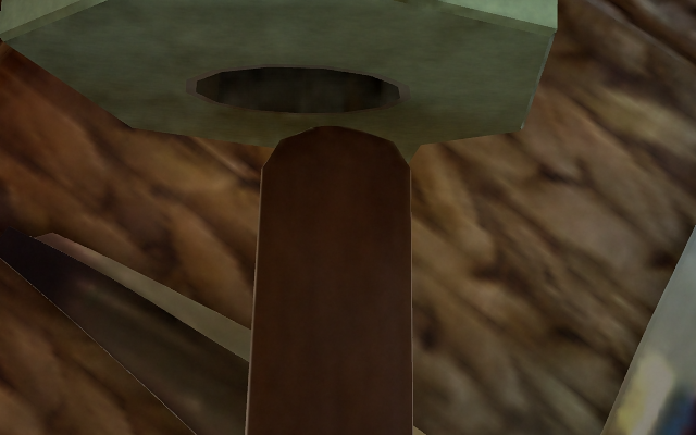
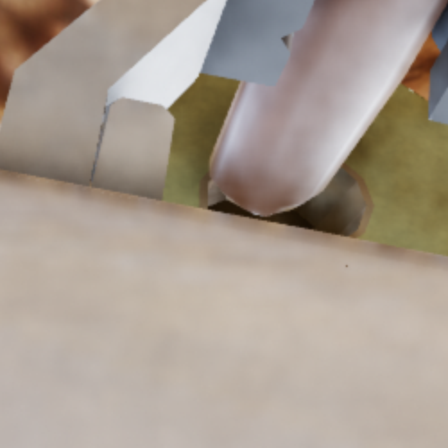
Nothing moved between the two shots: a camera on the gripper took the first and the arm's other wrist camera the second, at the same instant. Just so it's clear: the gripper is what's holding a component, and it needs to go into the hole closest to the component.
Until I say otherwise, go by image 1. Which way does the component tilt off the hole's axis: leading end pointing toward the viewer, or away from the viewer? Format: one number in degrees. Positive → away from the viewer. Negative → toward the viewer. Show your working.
If it were straight, the component would be seen about 75° from end-on
It's seen about 79° from end-on
Its back end leans 79 - 75 = 4° away from the viewer, so its leading end points toward the viewer
So: -4
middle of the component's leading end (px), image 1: (336, 135)
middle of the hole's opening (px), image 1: (295, 92)
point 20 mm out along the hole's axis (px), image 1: (284, 271)
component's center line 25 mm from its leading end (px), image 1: (329, 364)
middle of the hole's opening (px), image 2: (288, 200)
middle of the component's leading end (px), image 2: (263, 182)
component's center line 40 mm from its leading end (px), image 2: (338, 49)
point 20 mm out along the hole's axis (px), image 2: (325, 153)
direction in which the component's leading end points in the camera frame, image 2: [-0.33, 0.46, 0.82]
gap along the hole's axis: 4.7 mm
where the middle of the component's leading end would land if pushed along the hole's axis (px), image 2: (256, 192)
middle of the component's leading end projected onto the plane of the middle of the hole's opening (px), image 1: (338, 94)
